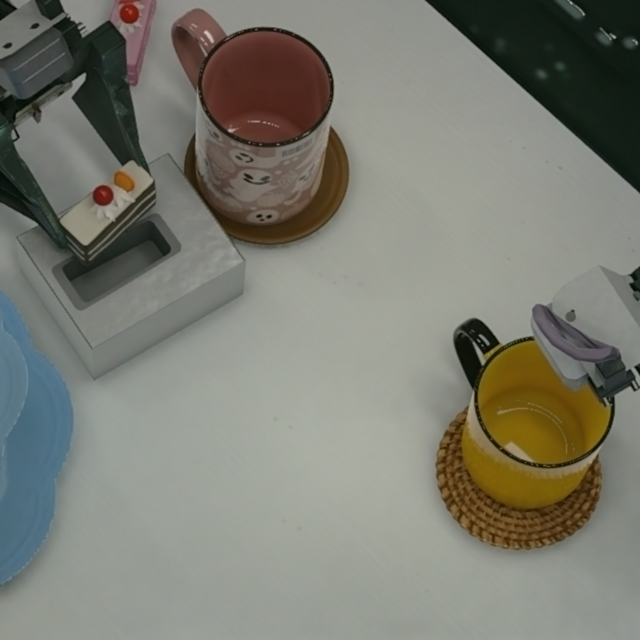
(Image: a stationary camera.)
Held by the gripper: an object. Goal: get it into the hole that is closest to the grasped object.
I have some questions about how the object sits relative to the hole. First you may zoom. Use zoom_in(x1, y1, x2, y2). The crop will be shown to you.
zoom_in(0, 90, 260, 350)
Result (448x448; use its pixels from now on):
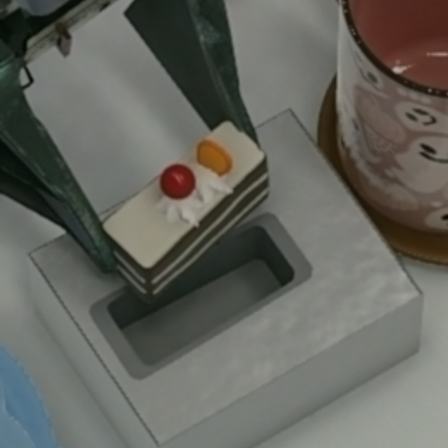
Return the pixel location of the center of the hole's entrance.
[202, 292]
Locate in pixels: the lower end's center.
[188, 229]
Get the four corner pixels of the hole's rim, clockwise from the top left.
[102, 306], [258, 218], [301, 280], [146, 369]
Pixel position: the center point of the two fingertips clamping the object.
[192, 217]
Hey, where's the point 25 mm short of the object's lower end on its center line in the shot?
[186, 202]
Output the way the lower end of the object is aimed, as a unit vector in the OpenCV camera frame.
[-0.06, 0.37, 0.93]
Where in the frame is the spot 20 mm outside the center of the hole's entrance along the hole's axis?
[201, 270]
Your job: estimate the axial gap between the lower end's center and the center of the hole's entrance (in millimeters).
6 mm
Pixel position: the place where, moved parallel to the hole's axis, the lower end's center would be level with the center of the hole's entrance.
[188, 236]
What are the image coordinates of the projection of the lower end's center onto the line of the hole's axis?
[201, 286]
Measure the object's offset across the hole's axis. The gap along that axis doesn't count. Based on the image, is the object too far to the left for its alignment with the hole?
Yes
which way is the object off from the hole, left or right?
left
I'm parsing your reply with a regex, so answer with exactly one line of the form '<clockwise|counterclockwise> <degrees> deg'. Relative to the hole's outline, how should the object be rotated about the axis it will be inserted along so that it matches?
clockwise 12 deg
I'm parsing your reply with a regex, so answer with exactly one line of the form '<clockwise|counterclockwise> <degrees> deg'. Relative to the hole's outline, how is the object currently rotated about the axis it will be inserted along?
counterclockwise 12 deg
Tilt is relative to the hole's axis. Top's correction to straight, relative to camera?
2° away from the camera.
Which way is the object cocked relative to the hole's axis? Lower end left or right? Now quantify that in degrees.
0°
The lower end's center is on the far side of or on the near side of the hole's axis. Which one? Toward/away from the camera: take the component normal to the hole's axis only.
far side
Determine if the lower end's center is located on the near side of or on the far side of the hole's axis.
far side
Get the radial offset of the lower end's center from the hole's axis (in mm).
24 mm
